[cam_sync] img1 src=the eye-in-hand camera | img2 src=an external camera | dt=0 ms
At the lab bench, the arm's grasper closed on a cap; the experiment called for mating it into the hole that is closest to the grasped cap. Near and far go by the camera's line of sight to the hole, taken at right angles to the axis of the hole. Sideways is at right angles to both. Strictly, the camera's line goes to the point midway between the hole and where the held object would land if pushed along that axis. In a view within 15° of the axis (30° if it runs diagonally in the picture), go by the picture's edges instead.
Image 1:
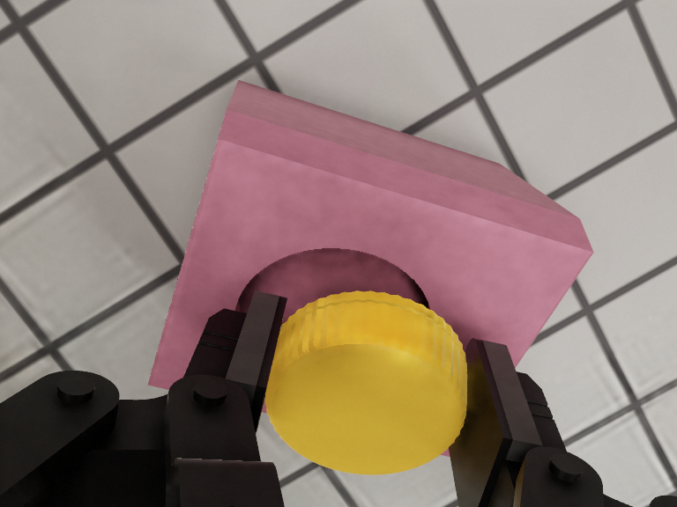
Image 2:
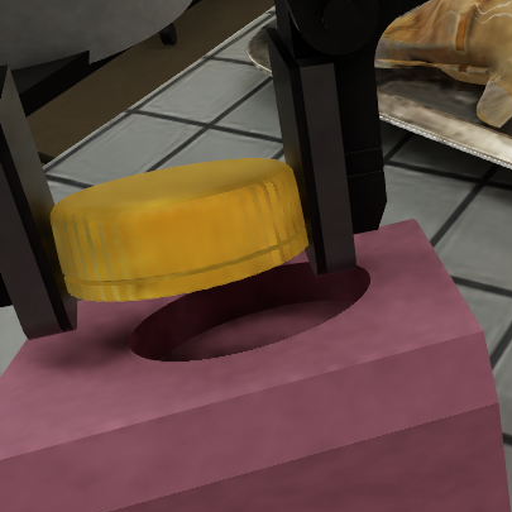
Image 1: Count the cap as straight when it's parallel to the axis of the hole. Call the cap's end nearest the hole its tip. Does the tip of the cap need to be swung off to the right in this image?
No.
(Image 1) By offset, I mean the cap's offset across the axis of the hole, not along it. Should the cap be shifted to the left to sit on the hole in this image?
Yes
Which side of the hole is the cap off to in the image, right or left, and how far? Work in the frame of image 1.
Right, 7.3 mm
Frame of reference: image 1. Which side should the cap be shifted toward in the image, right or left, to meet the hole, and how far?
Left, 7.3 mm
